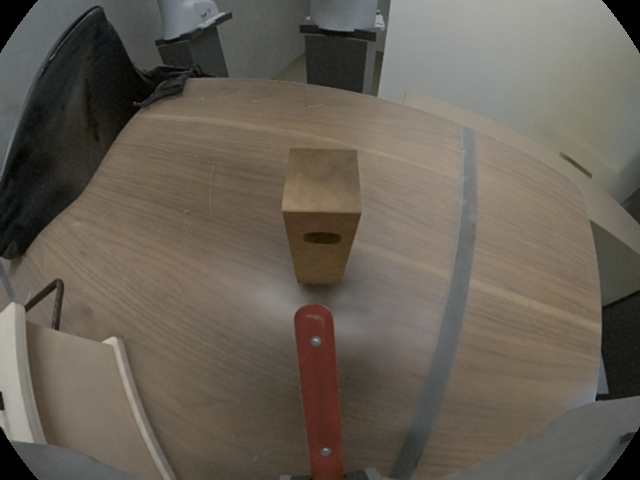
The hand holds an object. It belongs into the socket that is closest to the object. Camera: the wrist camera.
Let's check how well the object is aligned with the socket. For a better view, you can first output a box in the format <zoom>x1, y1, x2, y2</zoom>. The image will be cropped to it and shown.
<zoom>170, 130, 480, 440</zoom>
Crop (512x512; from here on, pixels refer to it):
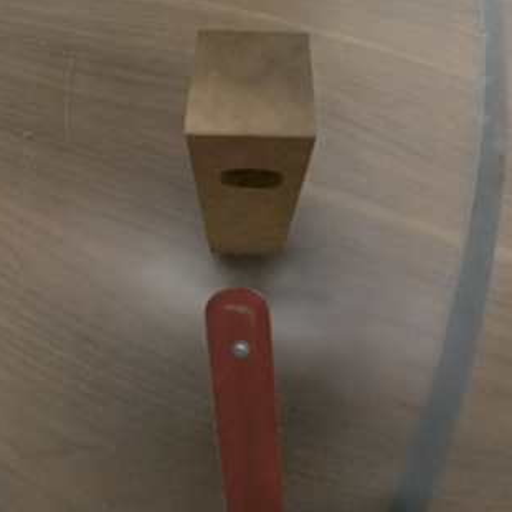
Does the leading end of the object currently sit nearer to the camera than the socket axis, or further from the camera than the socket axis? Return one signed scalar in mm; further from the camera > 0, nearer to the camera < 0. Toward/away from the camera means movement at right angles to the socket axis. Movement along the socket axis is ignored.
+5.8
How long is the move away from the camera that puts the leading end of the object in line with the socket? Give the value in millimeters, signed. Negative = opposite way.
-5.8
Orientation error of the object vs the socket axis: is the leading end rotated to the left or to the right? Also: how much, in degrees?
6 deg left
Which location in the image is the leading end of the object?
(235, 288)
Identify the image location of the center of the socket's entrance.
(251, 178)
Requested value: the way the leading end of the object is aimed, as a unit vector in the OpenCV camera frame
[-0.08, -0.90, 0.43]
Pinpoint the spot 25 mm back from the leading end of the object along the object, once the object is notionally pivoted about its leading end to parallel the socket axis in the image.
(232, 381)
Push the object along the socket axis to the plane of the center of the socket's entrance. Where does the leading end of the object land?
(238, 187)
